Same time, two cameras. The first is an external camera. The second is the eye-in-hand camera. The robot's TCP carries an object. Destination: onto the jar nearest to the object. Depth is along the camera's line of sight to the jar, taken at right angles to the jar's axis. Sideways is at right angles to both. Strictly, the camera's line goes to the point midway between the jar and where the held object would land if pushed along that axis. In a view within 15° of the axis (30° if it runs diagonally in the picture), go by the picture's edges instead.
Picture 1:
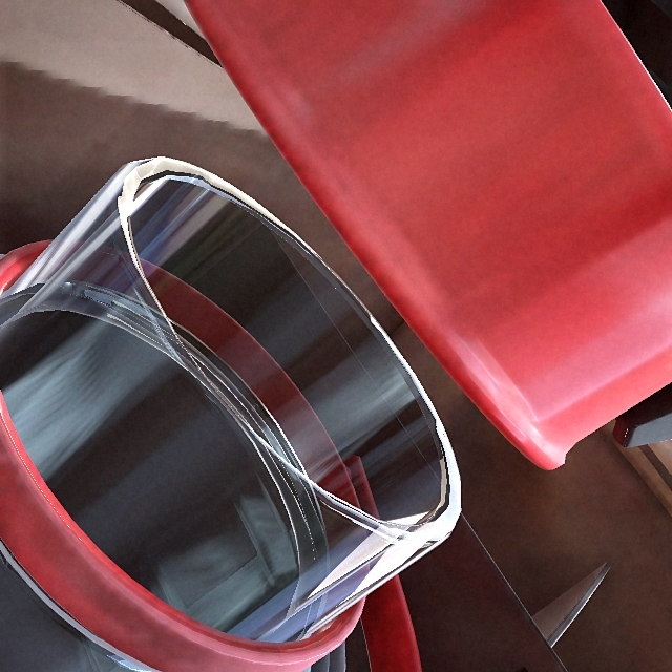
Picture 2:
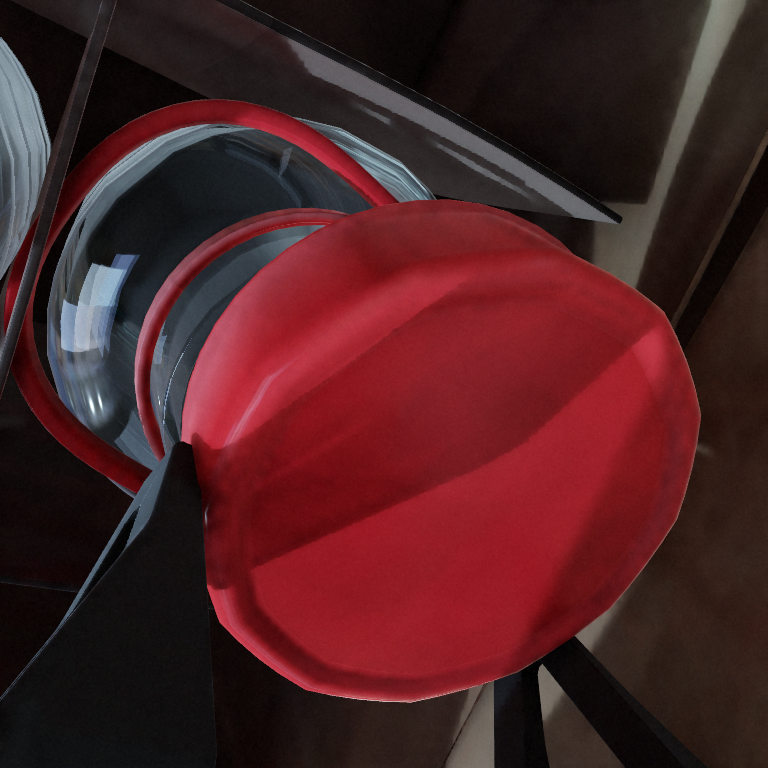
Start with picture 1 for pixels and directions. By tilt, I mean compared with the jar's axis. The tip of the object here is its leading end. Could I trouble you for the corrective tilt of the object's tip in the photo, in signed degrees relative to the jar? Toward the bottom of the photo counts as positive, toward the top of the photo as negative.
+5°
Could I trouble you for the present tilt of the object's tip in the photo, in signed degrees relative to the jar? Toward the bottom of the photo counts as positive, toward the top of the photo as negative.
-5°
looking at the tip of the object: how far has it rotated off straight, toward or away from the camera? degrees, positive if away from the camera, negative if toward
-5°
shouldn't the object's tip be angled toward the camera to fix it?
no
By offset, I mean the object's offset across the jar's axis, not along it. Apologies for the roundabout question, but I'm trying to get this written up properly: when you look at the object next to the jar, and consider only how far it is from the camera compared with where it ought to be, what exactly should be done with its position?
Move it farther from the camera
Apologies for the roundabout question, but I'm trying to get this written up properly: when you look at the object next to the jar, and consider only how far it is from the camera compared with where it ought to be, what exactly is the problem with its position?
It's too close to the camera
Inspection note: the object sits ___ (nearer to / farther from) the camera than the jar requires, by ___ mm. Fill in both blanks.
Nearer to, 9.7 mm
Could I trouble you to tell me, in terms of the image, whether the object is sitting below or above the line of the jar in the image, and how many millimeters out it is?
Above, 9.0 mm
